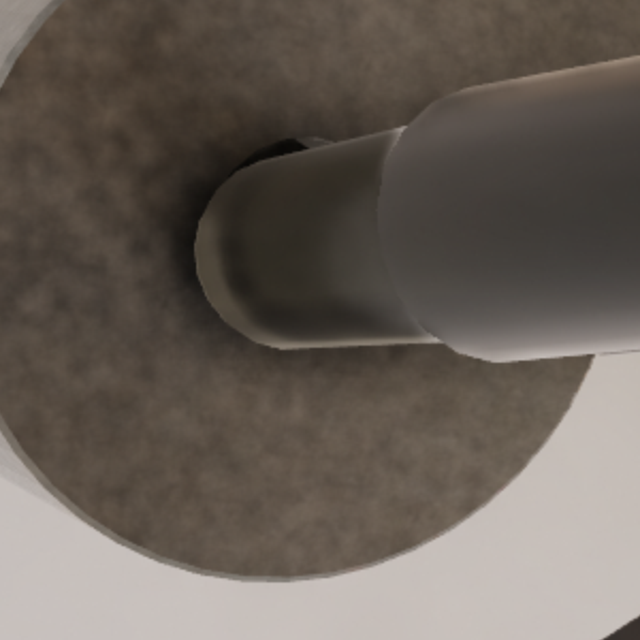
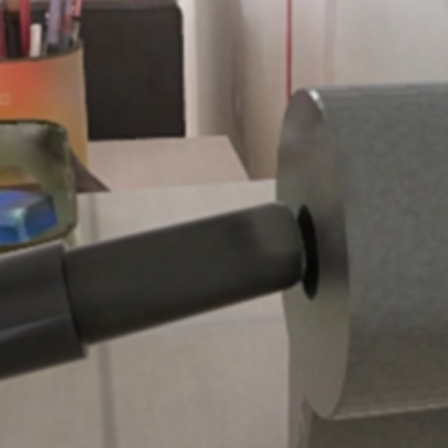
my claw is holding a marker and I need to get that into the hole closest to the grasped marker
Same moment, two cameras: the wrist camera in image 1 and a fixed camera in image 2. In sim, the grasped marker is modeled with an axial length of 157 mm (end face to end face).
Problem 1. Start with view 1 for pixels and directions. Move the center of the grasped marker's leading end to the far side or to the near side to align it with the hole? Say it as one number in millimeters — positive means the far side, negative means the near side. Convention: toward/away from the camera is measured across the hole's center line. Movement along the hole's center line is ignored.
3.0

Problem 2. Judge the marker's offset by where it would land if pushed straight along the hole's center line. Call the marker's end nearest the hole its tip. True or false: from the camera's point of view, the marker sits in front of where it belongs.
True

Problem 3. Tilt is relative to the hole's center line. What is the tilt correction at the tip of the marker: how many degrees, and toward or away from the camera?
4° away from the camera

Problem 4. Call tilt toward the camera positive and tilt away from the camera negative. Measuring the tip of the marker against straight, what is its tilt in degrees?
+4°

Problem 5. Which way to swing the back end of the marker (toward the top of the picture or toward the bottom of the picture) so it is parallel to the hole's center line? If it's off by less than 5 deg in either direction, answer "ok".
Down

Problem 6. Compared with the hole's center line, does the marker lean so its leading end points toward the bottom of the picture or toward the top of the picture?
Down

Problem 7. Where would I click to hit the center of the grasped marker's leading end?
[266, 257]

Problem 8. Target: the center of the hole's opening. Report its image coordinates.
[307, 240]

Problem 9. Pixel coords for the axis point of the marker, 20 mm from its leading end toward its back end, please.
[405, 238]

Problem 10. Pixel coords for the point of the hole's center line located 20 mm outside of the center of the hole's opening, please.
[415, 269]

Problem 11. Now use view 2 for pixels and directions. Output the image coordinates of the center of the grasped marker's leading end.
[300, 239]

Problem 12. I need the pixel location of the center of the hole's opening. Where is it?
[307, 252]

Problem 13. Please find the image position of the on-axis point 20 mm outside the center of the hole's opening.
[168, 262]

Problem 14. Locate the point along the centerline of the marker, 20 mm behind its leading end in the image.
[161, 275]

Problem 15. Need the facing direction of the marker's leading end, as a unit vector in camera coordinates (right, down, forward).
[0.96, -0.25, 0.16]

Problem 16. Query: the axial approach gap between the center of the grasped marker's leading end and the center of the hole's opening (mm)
1.5

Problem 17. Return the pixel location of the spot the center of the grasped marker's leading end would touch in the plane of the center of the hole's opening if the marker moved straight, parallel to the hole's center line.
[310, 238]

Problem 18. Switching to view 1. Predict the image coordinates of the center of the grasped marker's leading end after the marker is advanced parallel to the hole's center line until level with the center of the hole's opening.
[258, 255]
